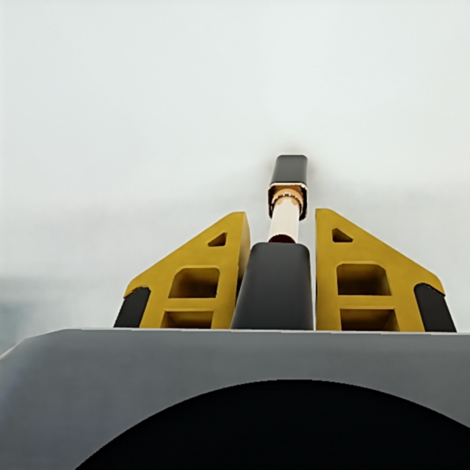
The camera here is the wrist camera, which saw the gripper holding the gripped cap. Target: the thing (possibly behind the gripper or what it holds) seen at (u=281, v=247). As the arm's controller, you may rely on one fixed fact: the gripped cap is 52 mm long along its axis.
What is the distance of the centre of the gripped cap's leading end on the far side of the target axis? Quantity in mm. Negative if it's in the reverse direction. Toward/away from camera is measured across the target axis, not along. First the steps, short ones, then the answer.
Leading end at (279, 269), target at (281, 247)
Gap along the axis ≈ 21.9 mm
Pushed straight on, it lands at (283, 234)
Its miss has a component of 13.7 px towards the camera
Scale that way ≈ 3.03 px/mm
Offset = 13.7 / 3.03 = 4.5 mm
Answer: -4.5
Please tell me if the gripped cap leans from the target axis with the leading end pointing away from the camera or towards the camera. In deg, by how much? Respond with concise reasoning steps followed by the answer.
Leading end at (279, 269)
20 mm back along its center line: (275, 309)
If it were straight, that would be at (273, 315)
The difference has a component of 5.4 px towards the camera
At about 3.95 px/mm, that's 5.4 / 3.95 = 1.4 mm
Its rear end leans asin(1.4 / 20) = 4° that way, so its leading end points away from the camera
Answer: away, 4°
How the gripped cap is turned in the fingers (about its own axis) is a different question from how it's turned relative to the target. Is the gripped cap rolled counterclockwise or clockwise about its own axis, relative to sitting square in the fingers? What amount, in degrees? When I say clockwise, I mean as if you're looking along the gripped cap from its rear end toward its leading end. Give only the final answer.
clockwise, 3°
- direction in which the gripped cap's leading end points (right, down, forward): [0.13, -0.35, 0.93]
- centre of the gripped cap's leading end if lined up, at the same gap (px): (276, 285)
